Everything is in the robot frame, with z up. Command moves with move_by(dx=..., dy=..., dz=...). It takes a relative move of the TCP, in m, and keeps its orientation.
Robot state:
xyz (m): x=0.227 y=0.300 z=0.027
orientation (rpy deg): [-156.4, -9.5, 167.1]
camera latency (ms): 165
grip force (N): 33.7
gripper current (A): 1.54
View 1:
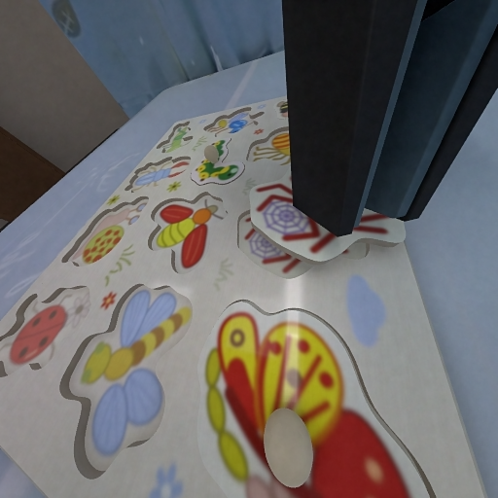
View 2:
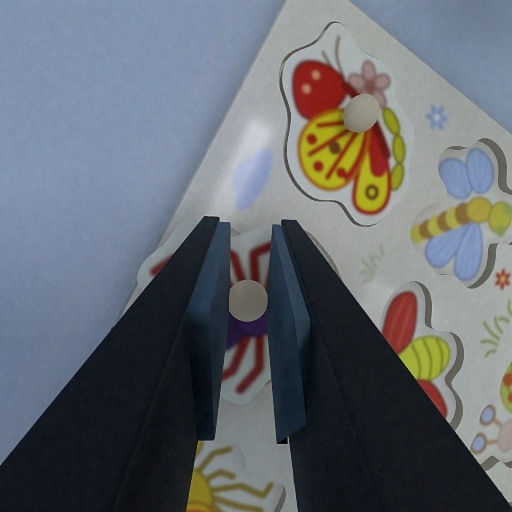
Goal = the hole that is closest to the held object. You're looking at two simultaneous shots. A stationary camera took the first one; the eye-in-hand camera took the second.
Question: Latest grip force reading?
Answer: 33.7 N
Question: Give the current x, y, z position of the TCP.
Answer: x=0.227 y=0.300 z=0.027
